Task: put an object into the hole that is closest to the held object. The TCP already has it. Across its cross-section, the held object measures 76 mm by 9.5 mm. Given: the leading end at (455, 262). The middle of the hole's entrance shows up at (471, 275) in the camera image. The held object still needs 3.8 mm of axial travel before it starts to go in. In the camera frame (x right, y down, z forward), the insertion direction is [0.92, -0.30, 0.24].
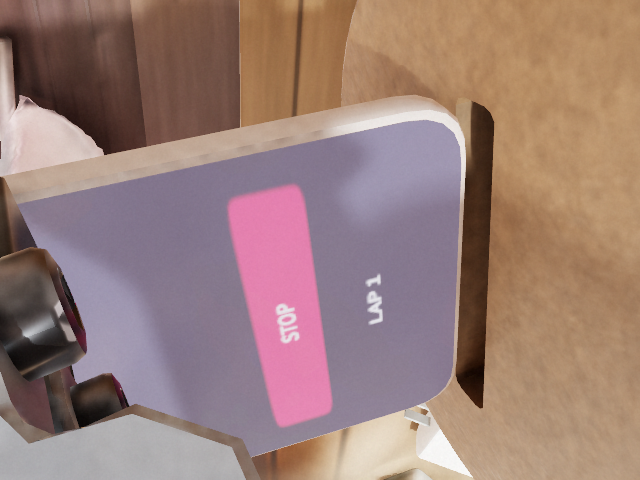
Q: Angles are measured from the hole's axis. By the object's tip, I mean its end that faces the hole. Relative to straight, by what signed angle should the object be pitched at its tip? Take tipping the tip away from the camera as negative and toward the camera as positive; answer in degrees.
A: -3°

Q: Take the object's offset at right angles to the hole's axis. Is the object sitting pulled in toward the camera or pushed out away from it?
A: Pulled in toward the camera, 3.3 mm.

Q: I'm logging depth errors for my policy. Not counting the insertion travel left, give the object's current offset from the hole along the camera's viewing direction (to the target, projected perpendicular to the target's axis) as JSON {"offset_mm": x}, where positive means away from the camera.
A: {"offset_mm": -3.3}

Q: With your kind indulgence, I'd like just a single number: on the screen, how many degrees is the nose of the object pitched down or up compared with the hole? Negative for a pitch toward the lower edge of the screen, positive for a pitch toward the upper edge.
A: -5°

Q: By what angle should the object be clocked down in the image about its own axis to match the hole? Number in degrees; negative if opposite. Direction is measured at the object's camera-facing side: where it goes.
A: -1

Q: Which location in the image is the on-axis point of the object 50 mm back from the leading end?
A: (224, 323)

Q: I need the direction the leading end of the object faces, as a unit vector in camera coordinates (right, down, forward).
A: [0.96, -0.23, 0.17]

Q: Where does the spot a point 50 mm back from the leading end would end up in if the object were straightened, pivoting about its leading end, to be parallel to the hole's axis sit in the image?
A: (230, 342)

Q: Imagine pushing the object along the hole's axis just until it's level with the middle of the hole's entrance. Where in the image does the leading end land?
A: (471, 256)
